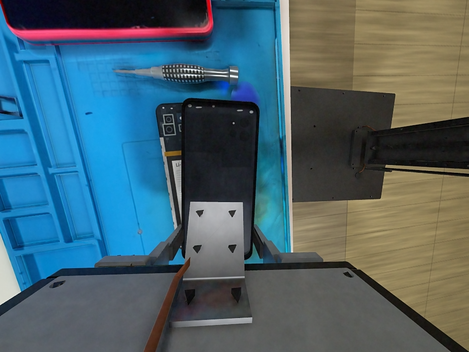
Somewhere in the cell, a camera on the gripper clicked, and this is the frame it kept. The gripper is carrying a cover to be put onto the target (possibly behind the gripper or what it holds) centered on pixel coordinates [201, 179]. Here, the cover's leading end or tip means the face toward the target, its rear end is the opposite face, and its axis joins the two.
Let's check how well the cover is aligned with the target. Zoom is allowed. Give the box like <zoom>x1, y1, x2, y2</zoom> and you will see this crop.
<zoom>110, 0, 390, 280</zoom>
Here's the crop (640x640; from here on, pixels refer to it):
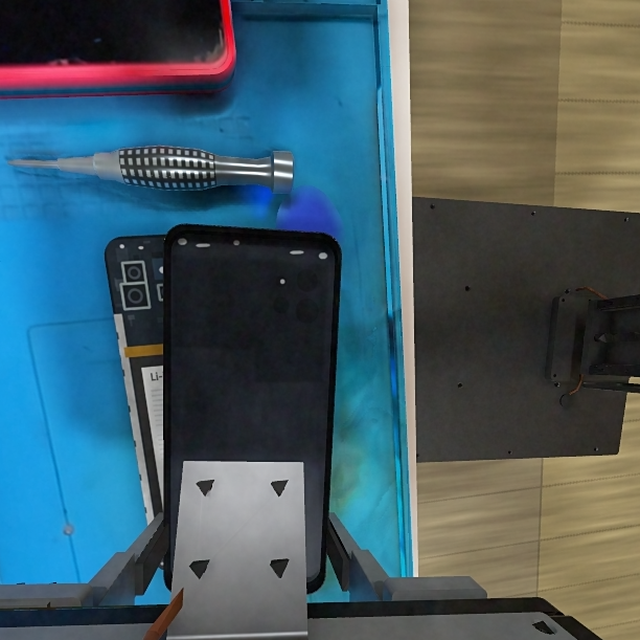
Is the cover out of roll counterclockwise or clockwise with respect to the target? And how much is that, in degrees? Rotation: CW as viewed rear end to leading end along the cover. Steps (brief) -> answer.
Across its leading end, its midline runs from [173, 417] to [324, 420]
Matched to the target, that would run from [174, 427] to [324, 411]
So it's rolled about 7° clockwise
Answer: Clockwise, 7°
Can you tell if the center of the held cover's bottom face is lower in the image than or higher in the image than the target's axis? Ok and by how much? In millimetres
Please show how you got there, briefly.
Leading end at [250, 419], target at [208, 409]
Gap along the axis ≈ 9.7 mm
Pushed straight on, it lands at [249, 415]
Its miss has a component of 6.8 px toward the bottom of the picture
Scale that way ≈ 2.01 px/mm
Offset = 6.8 / 2.01 = 3.4 mm
Answer: Lower, 3.4 mm
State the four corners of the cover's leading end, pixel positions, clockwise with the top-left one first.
[173, 236], [333, 246], [317, 578], [173, 580]
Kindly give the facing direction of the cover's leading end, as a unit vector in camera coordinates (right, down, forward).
[-0.07, -0.11, 0.99]
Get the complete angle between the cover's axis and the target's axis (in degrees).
4°
